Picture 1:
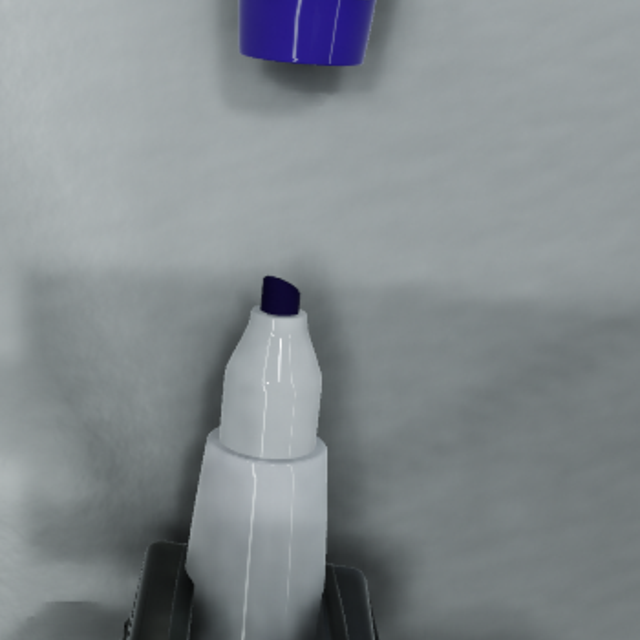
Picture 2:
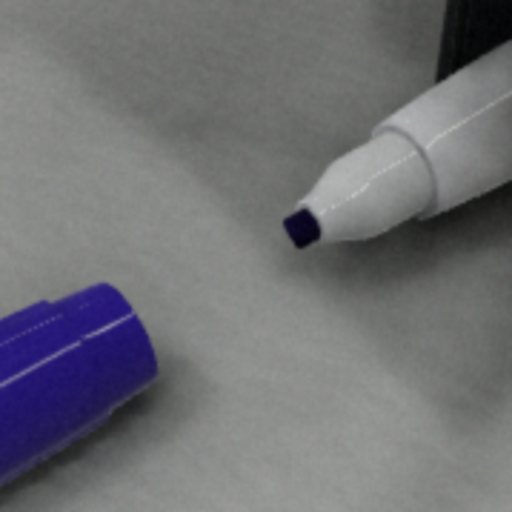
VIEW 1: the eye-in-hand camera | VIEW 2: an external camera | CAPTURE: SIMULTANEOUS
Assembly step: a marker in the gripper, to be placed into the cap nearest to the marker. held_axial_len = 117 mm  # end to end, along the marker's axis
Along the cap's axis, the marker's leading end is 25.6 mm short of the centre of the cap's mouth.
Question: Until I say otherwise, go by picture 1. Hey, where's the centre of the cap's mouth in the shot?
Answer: [300, 58]
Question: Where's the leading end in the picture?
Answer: [278, 274]
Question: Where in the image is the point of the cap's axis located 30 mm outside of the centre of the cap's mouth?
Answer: [276, 306]
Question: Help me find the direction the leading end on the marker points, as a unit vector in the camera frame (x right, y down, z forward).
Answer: [0.07, -0.96, -0.27]
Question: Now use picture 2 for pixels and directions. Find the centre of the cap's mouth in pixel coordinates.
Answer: [127, 331]
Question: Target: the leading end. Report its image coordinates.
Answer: [285, 237]
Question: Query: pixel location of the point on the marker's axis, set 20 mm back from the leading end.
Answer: [397, 174]
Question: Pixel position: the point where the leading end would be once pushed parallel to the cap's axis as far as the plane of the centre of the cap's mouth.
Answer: [127, 323]
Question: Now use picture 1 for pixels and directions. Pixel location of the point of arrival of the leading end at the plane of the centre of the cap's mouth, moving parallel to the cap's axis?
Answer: [299, 59]
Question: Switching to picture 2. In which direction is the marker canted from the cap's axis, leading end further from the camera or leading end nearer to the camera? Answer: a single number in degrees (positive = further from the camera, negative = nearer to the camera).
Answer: 1
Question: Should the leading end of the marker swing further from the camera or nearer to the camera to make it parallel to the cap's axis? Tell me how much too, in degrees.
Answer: 1° nearer
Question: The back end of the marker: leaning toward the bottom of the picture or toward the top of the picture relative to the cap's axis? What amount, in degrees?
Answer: 1° up
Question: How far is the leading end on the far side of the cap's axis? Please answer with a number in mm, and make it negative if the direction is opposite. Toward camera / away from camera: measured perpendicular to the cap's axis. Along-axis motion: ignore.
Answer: -1.6
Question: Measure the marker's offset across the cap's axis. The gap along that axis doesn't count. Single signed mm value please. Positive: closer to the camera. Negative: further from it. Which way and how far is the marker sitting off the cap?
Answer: 1.6
